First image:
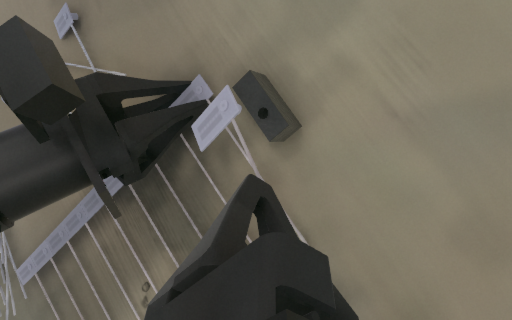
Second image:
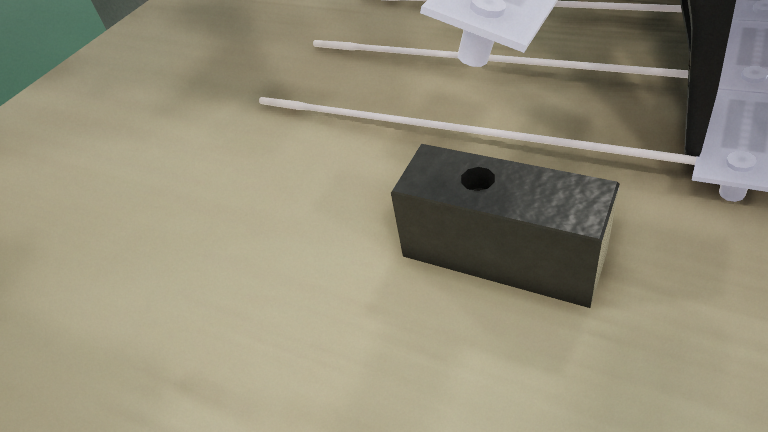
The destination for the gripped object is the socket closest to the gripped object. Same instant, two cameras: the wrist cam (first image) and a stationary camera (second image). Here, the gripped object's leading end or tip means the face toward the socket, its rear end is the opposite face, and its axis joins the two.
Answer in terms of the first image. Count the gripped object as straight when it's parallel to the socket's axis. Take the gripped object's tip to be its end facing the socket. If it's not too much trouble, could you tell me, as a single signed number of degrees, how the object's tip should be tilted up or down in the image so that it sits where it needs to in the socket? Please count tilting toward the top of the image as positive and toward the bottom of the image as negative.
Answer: +6°

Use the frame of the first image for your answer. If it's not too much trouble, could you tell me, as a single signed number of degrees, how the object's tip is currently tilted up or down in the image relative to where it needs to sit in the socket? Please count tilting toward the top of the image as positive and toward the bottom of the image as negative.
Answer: -6°

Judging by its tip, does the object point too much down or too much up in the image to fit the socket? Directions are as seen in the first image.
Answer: down

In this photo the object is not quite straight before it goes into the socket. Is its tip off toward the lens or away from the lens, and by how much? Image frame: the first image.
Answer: Toward the lens, 16°
